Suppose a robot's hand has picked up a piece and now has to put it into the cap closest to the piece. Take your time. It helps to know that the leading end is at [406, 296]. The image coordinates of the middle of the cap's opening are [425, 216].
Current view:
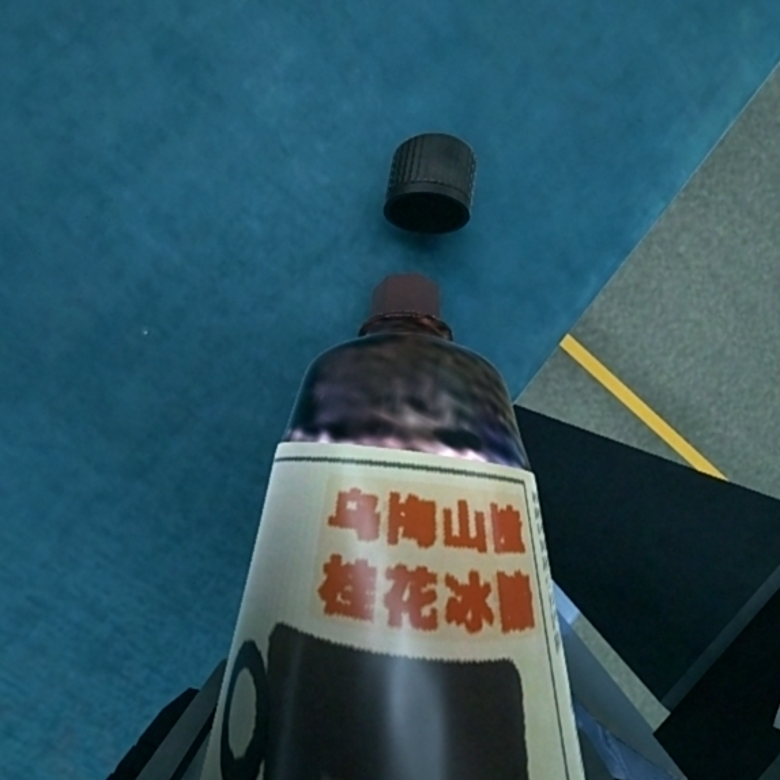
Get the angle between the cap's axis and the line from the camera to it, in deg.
62.8
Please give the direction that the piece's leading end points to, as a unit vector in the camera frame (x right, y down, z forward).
[0.09, -0.88, 0.46]
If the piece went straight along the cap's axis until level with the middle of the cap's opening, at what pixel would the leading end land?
[418, 218]
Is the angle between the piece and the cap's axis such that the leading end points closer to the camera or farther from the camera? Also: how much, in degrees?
26.7 deg farther
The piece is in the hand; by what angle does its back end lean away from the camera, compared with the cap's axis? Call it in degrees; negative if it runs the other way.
-26.7
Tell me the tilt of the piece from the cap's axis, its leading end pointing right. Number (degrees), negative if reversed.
-5.4
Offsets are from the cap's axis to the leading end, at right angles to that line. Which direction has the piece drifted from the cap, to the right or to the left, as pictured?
It has drifted to the left.
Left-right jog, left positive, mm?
-2 mm
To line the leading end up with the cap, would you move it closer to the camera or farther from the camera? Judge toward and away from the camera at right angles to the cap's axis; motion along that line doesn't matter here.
Closer
